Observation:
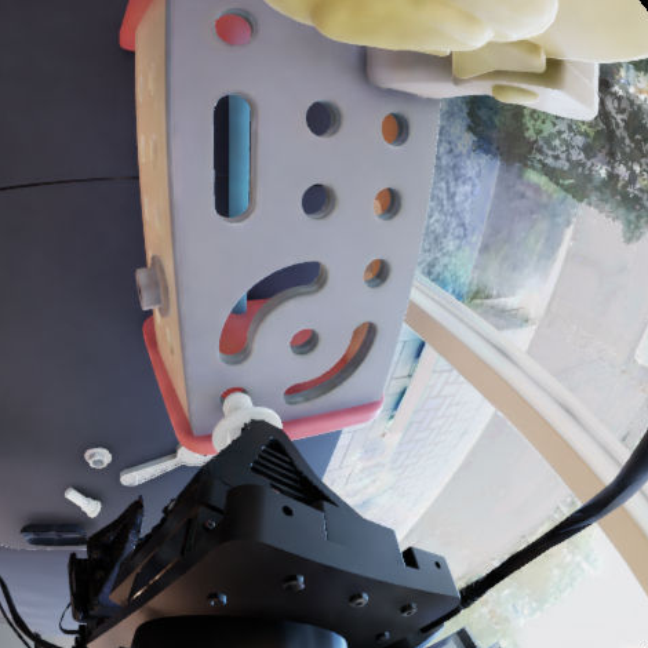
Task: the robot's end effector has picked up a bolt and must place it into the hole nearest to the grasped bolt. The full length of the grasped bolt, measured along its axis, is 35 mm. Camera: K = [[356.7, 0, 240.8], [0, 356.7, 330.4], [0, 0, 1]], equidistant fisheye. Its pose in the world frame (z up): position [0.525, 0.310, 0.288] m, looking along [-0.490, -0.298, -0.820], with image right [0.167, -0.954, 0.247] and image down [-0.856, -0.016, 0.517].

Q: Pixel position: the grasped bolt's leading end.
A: [235, 401]

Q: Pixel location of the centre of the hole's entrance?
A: [234, 398]

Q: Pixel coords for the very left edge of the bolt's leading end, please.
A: [223, 405]

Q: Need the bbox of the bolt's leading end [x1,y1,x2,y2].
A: [223, 391, 248, 410]

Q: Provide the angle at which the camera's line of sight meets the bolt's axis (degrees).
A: 44 deg

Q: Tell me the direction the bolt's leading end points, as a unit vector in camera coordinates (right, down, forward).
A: [-0.24, -0.51, 0.83]

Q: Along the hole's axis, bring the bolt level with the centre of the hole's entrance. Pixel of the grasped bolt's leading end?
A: [235, 400]

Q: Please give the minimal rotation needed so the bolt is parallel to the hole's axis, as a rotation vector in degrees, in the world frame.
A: [0, -1, 0]

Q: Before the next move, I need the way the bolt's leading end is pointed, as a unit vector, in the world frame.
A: [-0.01, -0.01, -1.00]

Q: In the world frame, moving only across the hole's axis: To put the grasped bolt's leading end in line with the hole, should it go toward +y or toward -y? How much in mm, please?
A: +y, 1.0 mm

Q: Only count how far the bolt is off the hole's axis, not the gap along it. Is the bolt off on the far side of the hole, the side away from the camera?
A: Yes

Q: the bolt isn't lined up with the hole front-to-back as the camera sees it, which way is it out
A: back, away from the camera

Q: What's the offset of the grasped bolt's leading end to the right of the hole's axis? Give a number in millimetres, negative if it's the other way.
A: 0.3
